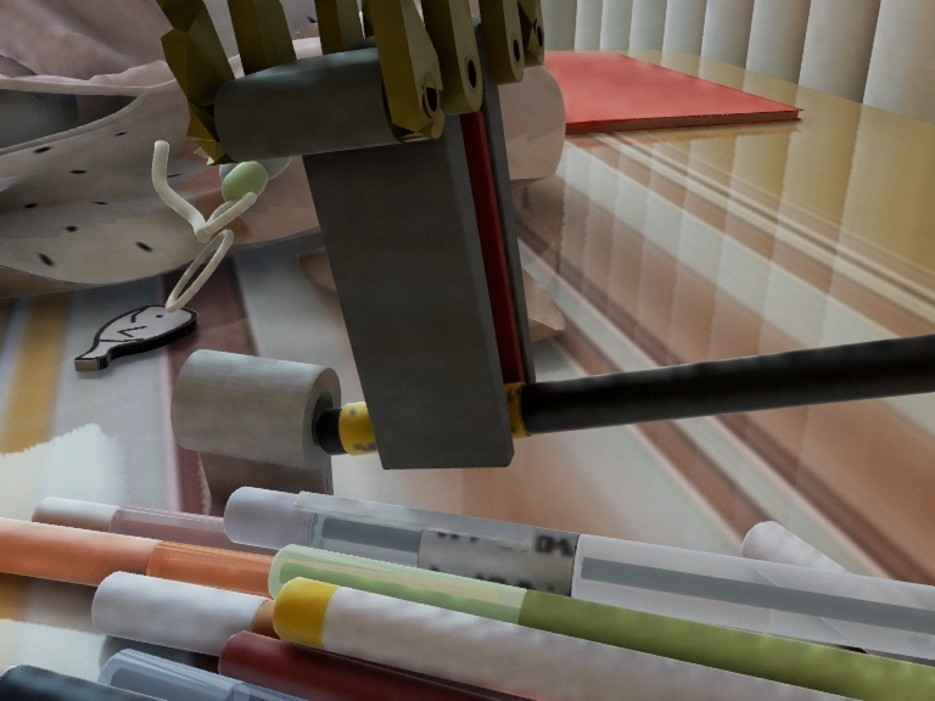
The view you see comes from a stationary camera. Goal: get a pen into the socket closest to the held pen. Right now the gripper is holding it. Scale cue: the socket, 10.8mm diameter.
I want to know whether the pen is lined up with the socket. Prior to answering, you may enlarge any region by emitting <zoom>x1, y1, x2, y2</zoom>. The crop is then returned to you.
<zoom>250, 370, 390, 510</zoom>
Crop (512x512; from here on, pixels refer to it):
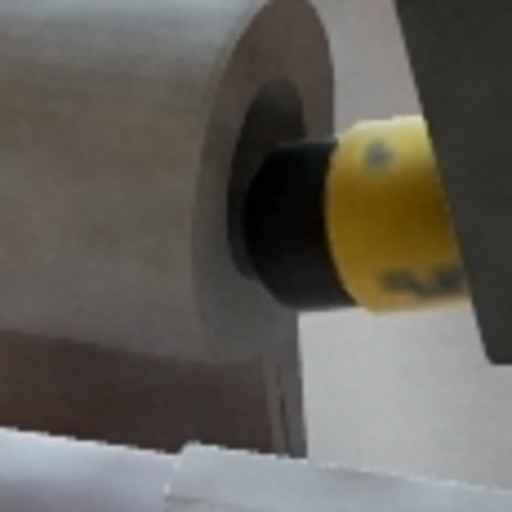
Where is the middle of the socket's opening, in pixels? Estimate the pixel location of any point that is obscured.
[266, 177]
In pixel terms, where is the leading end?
[274, 230]
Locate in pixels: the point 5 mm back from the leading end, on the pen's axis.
[360, 220]
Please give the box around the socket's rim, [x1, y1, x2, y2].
[226, 75, 305, 279]
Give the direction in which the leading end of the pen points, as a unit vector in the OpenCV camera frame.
[-0.94, 0.13, 0.33]
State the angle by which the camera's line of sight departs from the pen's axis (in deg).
62.4°
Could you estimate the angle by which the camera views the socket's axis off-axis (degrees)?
69.5°
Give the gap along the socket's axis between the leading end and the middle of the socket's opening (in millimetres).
1.3 mm
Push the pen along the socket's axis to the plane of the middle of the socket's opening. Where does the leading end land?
[251, 226]
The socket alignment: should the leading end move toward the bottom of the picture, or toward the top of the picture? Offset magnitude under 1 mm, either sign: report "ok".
Up
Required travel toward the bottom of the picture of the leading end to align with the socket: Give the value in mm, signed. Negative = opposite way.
-2.7
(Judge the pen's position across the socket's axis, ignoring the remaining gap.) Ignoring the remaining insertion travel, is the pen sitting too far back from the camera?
No.
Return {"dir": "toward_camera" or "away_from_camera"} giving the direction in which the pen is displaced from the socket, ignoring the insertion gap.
{"dir": "toward_camera"}
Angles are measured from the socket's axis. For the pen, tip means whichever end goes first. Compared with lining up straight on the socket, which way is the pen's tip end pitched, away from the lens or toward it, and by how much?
Away from the lens, 8.2°
